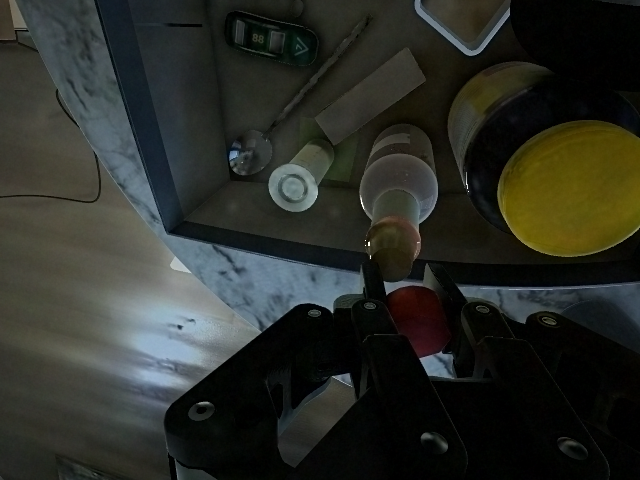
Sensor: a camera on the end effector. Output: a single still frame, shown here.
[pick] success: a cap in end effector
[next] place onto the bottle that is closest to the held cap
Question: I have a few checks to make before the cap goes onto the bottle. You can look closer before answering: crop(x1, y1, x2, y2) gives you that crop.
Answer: crop(310, 230, 470, 390)
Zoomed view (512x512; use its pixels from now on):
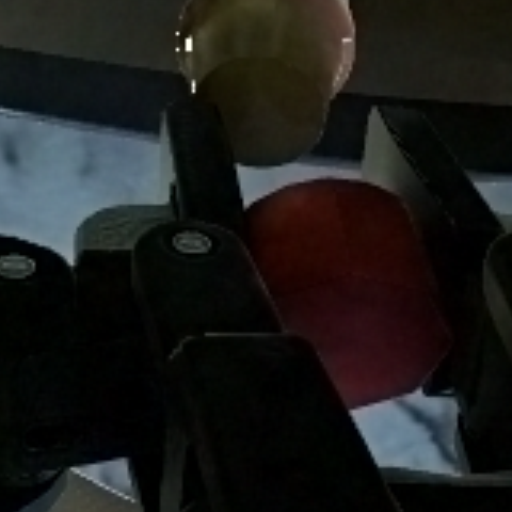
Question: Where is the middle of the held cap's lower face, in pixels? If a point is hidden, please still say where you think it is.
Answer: (322, 249)
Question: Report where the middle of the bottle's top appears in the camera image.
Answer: (257, 113)
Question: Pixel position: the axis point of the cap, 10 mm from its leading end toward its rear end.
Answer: (336, 314)
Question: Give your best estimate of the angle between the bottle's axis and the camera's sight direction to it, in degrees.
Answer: 33°
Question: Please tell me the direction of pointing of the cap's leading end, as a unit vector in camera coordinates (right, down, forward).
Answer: [0.03, -0.60, 0.80]
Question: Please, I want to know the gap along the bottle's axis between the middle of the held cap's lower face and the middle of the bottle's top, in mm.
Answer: 23 mm
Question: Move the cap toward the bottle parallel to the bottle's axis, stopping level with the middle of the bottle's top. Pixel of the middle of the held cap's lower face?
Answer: (323, 143)
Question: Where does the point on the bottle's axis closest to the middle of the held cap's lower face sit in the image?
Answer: (247, 215)
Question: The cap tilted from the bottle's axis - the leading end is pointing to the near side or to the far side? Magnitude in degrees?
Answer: Near side, 8°
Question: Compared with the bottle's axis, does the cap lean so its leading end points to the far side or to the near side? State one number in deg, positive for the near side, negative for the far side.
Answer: 8
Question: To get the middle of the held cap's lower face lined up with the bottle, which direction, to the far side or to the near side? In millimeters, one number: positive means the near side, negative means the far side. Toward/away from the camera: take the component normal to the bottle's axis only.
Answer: 4
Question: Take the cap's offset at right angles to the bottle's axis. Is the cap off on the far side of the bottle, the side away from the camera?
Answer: Yes
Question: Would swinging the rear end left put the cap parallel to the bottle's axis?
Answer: Yes
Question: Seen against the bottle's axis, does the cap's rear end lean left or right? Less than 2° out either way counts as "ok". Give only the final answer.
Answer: Right
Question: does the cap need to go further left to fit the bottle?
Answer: yes
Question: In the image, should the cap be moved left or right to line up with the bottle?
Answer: Left
